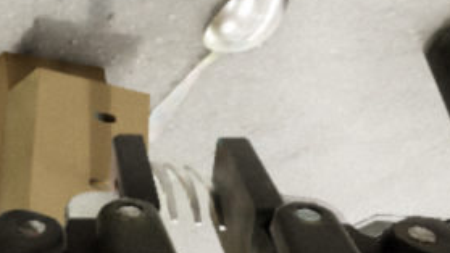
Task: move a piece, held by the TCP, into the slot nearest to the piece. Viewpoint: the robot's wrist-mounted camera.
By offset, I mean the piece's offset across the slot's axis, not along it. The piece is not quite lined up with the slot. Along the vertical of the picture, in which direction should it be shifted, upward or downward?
Upward
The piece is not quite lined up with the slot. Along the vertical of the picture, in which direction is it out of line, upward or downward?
Downward
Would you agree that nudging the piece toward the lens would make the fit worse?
Yes
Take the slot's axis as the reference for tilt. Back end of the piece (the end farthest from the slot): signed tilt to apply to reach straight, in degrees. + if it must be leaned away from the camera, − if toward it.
24.3°
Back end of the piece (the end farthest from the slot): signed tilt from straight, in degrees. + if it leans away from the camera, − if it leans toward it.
-24.3°
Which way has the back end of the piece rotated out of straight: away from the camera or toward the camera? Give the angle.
Toward the camera, 24.3°
